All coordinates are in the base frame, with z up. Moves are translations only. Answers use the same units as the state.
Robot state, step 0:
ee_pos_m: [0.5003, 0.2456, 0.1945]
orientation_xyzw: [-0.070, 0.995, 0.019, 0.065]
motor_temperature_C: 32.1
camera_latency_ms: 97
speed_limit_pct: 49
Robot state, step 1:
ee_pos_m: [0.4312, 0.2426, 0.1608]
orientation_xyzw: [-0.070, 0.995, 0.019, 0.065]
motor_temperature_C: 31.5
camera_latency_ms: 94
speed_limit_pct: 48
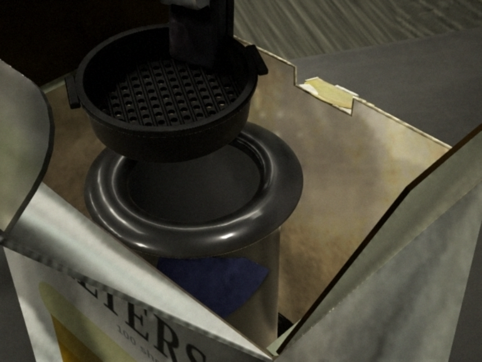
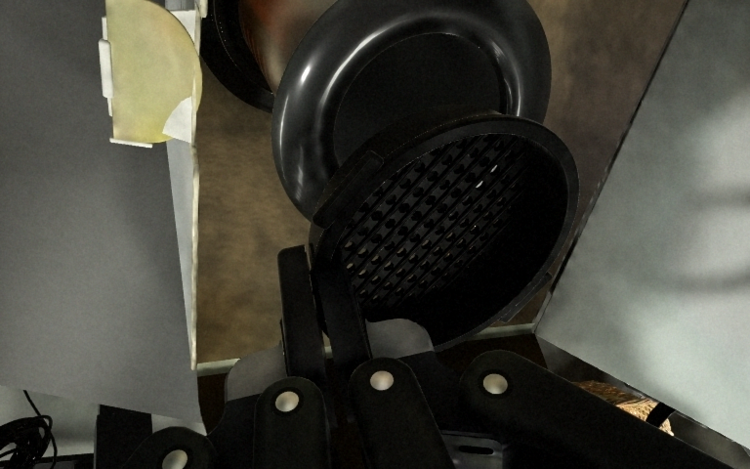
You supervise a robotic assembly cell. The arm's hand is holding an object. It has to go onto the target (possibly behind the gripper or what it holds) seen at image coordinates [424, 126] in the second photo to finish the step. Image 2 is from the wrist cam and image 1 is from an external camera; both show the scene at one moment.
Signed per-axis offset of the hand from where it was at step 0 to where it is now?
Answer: [-0.0691, -0.0030, -0.0337]
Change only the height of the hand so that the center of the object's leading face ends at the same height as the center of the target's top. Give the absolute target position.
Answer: [0.4312, 0.2426, 0.1428]
